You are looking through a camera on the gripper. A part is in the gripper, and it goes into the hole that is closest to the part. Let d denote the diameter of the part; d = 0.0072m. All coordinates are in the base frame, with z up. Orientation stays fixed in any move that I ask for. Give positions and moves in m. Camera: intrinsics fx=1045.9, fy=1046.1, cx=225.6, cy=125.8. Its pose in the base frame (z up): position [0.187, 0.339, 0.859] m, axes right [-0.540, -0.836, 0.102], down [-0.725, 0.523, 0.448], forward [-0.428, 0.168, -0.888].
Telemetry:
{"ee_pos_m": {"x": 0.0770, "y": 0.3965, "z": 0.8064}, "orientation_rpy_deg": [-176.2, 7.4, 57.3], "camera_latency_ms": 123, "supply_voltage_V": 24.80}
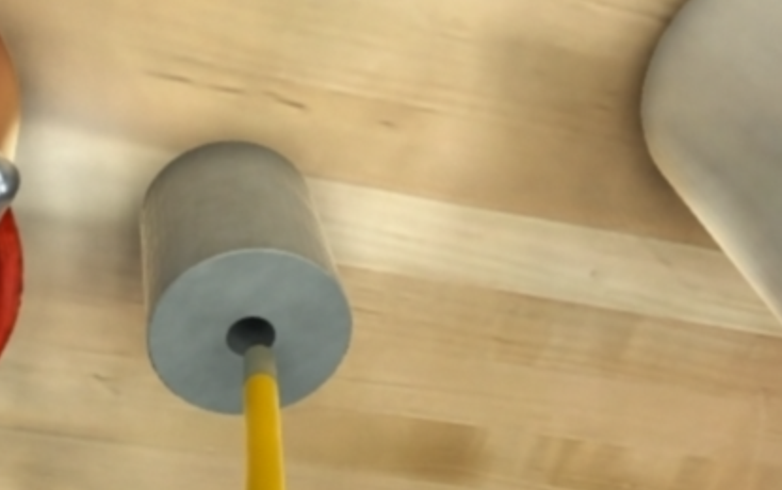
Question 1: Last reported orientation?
[-176.2, 7.4, 57.3]

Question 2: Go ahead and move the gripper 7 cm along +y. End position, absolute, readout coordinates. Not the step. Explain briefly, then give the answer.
Now at {"x": 0.0770, "y": 0.3965, "z": 0.8064}
Move by {"x": 0.0000, "y": 0.0700, "z": 0.0000}
x: 0.0770 + 0.0000 = 0.0770
y: 0.3965 + 0.0700 = 0.4665
z: 0.8064 + 0.0000 = 0.8064
Final answer: {"x": 0.0770, "y": 0.4665, "z": 0.8064}

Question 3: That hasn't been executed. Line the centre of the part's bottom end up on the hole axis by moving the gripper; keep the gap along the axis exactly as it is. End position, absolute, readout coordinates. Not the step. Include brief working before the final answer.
Now at {"x": 0.0770, "y": 0.3965, "z": 0.8064}
Move by {"x": -0.0030, "y": 0.0025, "z": 0.0000}
x: 0.0770 - 0.0030 = 0.0740
y: 0.3965 + 0.0025 = 0.3990
z: 0.8064 + 0.0000 = 0.8064
Final answer: {"x": 0.0740, "y": 0.3990, "z": 0.8064}
